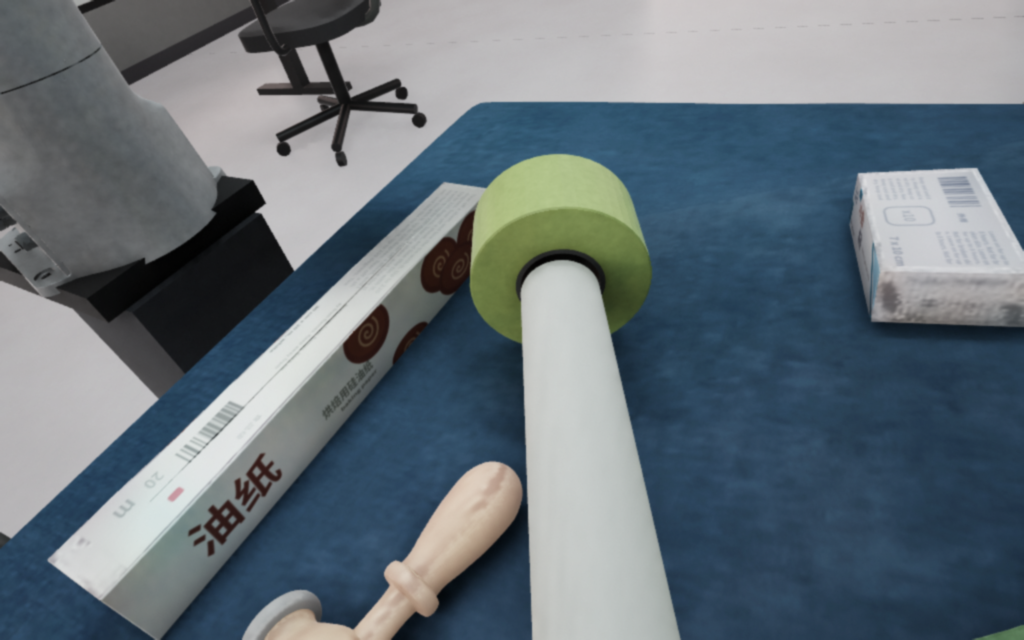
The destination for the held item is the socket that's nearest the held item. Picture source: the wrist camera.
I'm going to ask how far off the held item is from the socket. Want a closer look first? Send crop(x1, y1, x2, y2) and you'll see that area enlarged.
crop(370, 140, 730, 500)
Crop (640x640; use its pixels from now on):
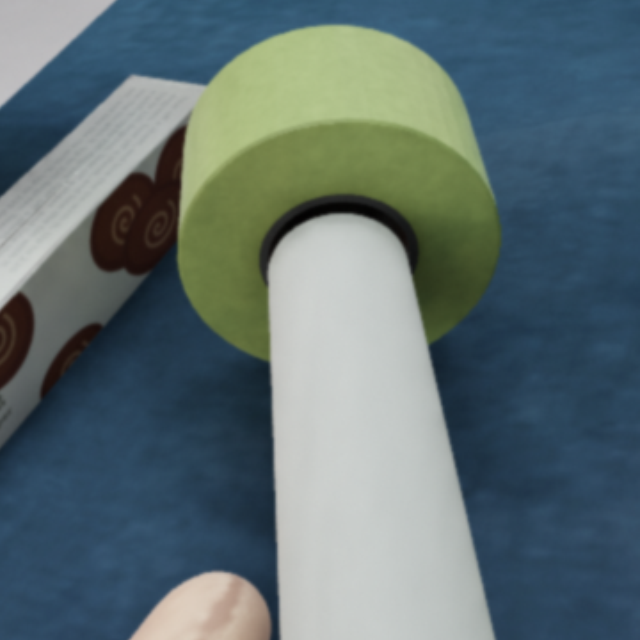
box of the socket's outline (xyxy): [268, 202, 409, 311]
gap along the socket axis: 6.1 mm
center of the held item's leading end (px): (338, 273)
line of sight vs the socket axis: 39.6°
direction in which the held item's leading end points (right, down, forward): [-0.01, -0.60, 0.80]
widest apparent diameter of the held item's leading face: 141 px
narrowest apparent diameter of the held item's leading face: 115 px
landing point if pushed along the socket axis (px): (336, 258)
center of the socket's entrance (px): (338, 259)
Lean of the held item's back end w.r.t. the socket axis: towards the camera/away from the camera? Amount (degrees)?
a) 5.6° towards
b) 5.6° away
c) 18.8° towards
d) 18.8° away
a
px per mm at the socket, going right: 3.9
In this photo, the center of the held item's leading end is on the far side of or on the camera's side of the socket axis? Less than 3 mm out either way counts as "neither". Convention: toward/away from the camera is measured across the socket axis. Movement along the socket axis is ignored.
neither
